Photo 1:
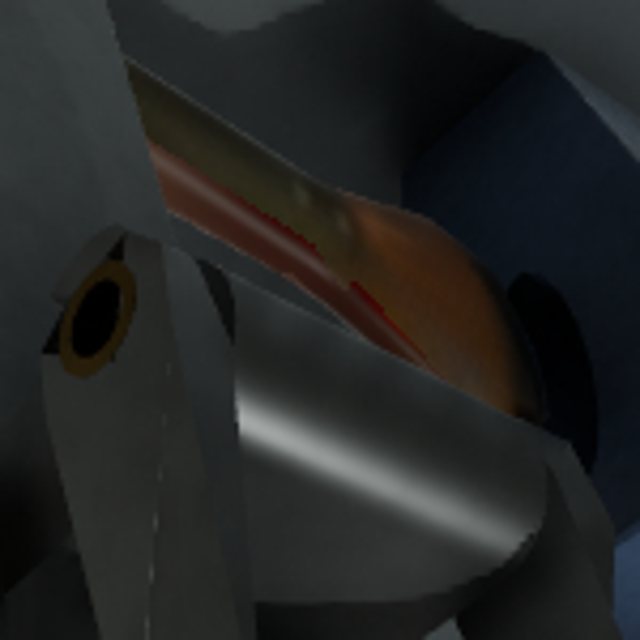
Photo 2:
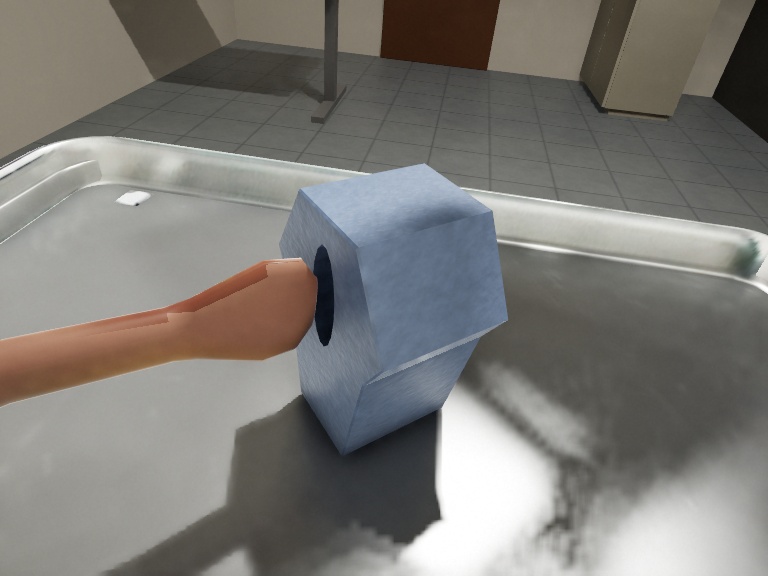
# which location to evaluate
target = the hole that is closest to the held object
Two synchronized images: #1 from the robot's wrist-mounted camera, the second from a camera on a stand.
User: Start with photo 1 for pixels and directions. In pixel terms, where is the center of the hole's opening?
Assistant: (545, 373)
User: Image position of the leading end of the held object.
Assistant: (525, 363)
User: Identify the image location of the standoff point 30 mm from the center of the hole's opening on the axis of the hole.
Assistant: (355, 247)
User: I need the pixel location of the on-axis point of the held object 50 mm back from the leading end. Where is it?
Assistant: (205, 170)
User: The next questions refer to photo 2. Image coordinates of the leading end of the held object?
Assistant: (313, 302)
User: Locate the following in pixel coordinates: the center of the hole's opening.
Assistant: (323, 299)
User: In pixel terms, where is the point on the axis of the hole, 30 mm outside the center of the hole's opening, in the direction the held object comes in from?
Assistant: (214, 333)
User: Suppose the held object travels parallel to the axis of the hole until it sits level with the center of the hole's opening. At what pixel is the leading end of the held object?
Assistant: (323, 299)
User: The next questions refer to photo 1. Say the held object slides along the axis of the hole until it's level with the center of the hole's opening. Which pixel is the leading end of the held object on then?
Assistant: (544, 375)
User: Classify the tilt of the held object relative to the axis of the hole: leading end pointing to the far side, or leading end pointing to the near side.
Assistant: Far side
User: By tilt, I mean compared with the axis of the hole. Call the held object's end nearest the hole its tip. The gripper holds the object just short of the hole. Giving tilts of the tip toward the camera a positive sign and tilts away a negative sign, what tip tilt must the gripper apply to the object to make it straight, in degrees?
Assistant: +5.2°
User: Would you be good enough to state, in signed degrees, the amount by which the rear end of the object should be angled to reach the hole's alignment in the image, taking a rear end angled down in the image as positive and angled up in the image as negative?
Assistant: -1.9°
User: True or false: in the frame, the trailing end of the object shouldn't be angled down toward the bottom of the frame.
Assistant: True
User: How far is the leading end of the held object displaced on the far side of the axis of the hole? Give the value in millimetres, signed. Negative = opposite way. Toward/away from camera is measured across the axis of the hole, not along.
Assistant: 0.0
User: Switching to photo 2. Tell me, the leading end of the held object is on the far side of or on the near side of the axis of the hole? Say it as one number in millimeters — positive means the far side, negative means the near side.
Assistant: -0.4
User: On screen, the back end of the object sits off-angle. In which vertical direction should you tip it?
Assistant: Down
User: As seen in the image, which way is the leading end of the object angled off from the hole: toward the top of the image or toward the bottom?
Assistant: bottom
